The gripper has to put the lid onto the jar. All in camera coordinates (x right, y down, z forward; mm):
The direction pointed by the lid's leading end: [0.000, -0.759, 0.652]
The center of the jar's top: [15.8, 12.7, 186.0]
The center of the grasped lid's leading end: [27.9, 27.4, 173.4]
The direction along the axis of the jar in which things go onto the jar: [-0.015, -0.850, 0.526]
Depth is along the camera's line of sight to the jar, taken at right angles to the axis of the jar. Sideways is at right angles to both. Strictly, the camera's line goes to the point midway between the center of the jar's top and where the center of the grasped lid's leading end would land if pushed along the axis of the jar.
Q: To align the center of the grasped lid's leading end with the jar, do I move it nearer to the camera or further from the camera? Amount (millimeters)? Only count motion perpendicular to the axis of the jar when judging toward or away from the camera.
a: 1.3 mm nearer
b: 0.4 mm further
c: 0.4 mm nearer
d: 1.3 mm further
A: d
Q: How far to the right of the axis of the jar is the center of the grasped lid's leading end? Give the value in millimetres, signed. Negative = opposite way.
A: 12.1
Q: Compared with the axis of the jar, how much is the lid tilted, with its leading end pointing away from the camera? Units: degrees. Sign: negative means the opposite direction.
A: 9
